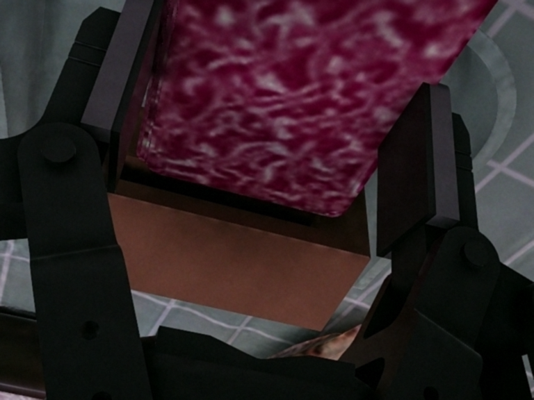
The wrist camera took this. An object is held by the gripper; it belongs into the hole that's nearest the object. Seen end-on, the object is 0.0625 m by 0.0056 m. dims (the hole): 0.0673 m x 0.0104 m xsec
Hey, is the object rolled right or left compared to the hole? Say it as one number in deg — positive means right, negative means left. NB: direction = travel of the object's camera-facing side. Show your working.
Across its leading end, its midline runs from [145, 164] to [334, 210]
Matched to the hole, that would run from [146, 162] to [334, 212]
So it's rolled about 2° right
=> +2

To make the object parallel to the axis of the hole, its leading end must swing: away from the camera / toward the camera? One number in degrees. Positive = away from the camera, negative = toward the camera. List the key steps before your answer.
If it were straight, the object would be seen about 47° from end-on
It's seen about 41° from end-on
Its tail end leans 47 - 41 = 6° toward the camera, so its leading end points away from the camera
=> -6

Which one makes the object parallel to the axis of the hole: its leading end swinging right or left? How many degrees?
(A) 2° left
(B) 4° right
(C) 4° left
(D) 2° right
D

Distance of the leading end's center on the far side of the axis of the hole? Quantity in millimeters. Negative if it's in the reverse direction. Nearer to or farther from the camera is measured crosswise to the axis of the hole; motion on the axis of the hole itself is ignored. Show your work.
Leading end at [243, 188], hole at [214, 189]
Gap along the axis ≈ 5.2 mm
Pushed straight in, it lands at [238, 200]
Its miss has a component of 2.0 px toward the camera
Scale that way ≈ 2.36 px/mm
Offset = 2.0 / 2.36 = 0.8 mm
=> -0.8
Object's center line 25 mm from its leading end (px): [268, 129]
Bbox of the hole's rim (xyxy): [104, 153, 321, 227]
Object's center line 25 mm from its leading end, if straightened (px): [267, 121]
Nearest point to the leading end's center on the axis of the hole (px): [218, 177]
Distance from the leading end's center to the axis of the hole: 7.9 mm
